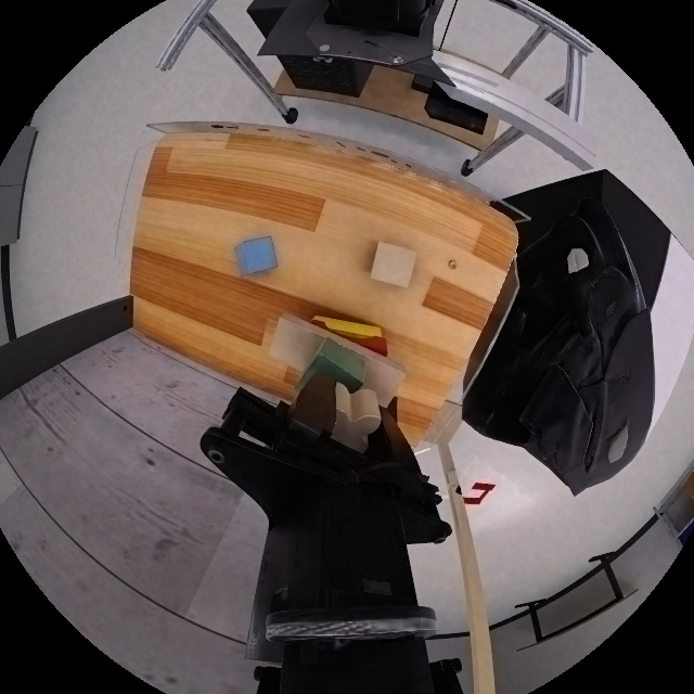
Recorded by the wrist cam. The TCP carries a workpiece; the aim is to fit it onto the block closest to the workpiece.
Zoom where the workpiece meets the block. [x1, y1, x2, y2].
[270, 320, 440, 490]
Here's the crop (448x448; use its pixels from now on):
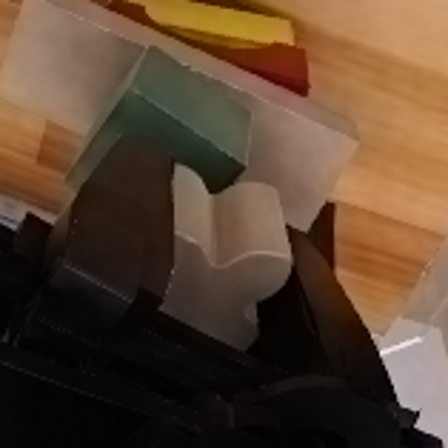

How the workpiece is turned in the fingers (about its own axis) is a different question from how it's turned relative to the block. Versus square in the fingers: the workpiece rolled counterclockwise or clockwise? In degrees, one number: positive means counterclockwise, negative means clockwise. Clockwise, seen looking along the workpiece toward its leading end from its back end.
18

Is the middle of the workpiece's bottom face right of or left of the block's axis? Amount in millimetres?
right, 12.0 mm

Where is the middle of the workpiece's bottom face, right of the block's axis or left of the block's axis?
right

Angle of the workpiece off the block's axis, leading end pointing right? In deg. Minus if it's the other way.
-7

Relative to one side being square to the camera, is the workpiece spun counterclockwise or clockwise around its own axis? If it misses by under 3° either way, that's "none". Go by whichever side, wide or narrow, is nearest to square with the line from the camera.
clockwise

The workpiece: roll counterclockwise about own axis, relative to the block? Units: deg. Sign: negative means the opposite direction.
18

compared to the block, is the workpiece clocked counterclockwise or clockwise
counterclockwise

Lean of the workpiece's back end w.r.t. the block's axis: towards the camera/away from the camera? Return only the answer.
towards

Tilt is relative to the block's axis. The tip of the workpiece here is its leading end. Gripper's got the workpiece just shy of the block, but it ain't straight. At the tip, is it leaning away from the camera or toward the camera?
Away
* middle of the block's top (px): (151, 179)
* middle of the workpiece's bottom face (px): (201, 223)
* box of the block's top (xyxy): [60, 88, 249, 258]
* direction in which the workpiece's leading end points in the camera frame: [-0.02, -0.34, 0.94]
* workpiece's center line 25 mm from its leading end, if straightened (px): (184, 302)
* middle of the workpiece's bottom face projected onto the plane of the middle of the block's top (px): (205, 201)
